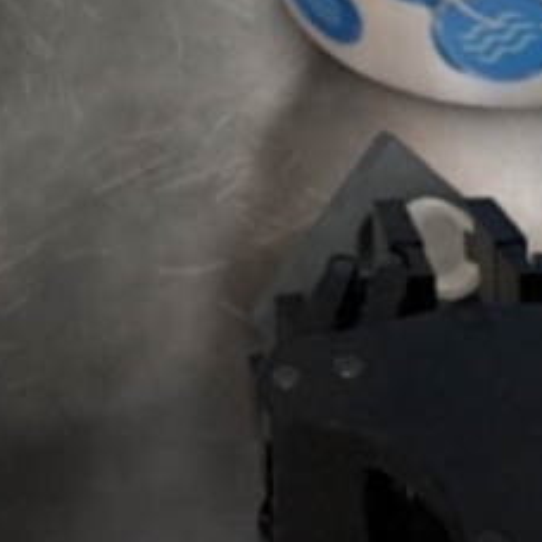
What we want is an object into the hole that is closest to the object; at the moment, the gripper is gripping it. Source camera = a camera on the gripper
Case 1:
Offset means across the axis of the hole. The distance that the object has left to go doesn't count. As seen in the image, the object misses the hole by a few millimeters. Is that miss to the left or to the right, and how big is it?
To the right, 6.4 mm
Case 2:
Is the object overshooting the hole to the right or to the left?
right
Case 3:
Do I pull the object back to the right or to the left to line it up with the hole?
left
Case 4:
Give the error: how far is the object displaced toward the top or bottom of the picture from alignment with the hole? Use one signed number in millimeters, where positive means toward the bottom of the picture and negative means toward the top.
-4.2 mm
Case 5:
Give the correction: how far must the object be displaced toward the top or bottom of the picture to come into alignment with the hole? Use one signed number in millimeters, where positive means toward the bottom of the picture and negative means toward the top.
+4.2 mm
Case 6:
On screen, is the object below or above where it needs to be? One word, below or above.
above
